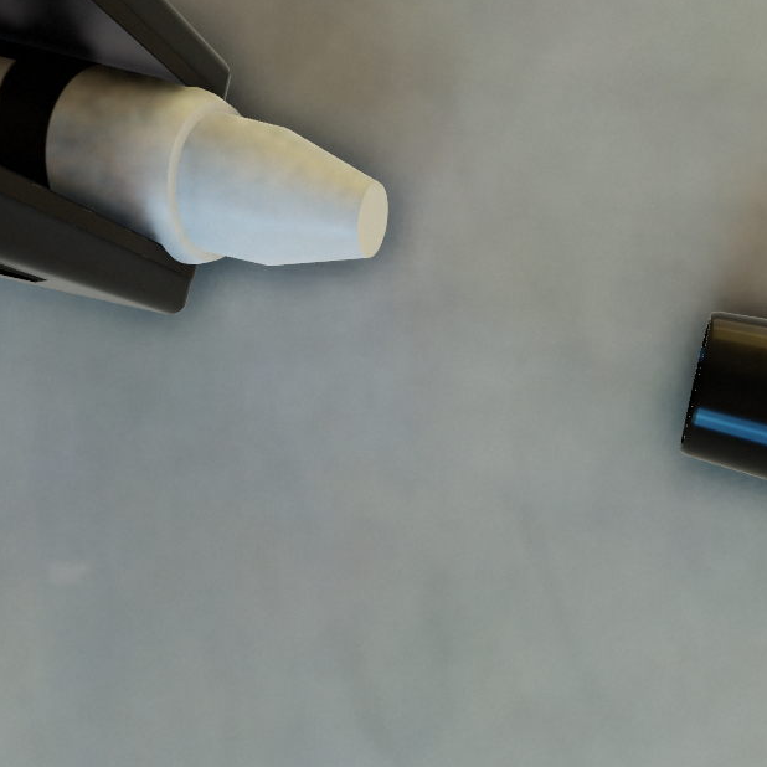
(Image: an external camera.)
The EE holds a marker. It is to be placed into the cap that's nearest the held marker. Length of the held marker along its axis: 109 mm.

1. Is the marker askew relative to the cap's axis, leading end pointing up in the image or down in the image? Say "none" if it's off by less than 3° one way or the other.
none
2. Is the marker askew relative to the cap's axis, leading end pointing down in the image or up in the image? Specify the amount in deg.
0°
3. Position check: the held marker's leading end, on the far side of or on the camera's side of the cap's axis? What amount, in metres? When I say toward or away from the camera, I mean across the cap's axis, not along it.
Hard to tell from this view: probably between 0.0040 m to the camera's side and 0.0070 m to the far side. A closer look or another angle would help.
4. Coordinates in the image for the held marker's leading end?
(373, 220)
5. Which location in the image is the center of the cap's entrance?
(695, 382)
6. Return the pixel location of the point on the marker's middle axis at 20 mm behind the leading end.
(180, 174)
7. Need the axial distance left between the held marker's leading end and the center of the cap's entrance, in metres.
0.0375
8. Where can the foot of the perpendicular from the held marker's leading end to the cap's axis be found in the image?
(358, 304)
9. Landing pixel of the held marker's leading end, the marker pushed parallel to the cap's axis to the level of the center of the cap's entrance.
(713, 302)
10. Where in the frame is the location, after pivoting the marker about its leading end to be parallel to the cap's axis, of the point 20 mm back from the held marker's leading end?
(181, 174)
